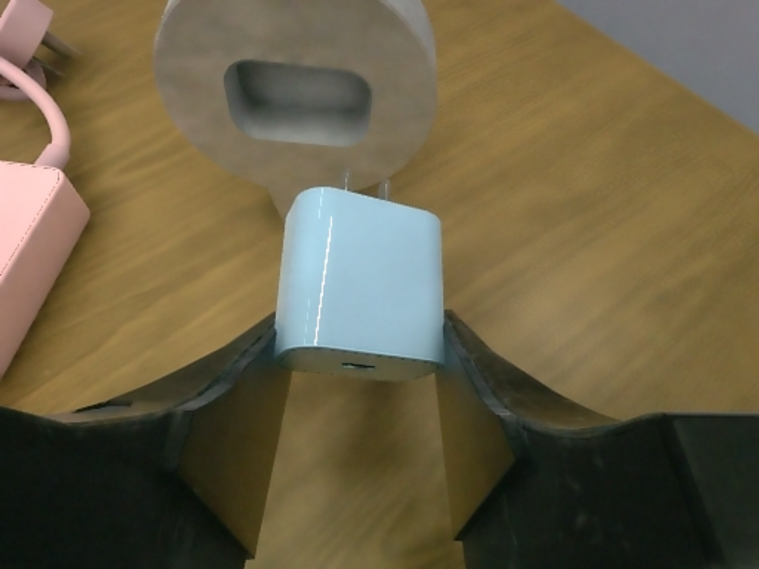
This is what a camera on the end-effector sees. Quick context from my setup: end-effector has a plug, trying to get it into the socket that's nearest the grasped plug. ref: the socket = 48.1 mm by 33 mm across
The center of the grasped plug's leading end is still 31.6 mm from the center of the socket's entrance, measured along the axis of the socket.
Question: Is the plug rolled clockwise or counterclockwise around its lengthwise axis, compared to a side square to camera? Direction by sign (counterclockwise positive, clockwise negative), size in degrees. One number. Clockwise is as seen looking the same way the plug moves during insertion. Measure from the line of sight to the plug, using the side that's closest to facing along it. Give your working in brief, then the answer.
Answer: Across its leading end, its midline runs from [343, 170] to [386, 182]
Square to the camera, that would run from [341, 175] to [388, 177]
So it's rolled about 21° clockwise
So: -21
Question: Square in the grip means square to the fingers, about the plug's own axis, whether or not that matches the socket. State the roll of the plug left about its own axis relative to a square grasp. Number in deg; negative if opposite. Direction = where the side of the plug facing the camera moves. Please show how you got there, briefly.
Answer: Across its leading end, its midline runs from [343, 170] to [386, 182]
Square in the fingers, that would run from [341, 176] to [388, 176]
So it's rolled about 24° right
So: -24
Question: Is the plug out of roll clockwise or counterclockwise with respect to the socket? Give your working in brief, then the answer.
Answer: Across its leading end, its midline runs from [343, 170] to [386, 182]
Matched to the socket, that would run from [341, 174] to [388, 178]
So it's rolled about 18° clockwise
So: Clockwise
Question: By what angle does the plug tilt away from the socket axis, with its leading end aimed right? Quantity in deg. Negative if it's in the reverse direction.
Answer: -1
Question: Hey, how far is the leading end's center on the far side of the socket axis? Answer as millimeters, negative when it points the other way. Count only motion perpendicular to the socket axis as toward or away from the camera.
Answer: -5.1
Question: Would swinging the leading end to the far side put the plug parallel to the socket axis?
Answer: Yes
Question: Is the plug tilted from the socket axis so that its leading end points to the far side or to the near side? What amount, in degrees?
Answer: 7 deg to the near side
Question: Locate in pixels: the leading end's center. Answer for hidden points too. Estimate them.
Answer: [365, 176]
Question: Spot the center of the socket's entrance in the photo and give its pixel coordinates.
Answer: [299, 107]
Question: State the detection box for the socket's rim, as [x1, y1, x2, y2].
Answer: [224, 59, 371, 146]
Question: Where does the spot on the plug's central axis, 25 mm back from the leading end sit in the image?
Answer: [362, 250]
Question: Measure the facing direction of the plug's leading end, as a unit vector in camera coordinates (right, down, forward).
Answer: [0.02, -0.92, 0.38]
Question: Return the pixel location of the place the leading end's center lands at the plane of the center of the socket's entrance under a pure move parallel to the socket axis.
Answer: [368, 104]
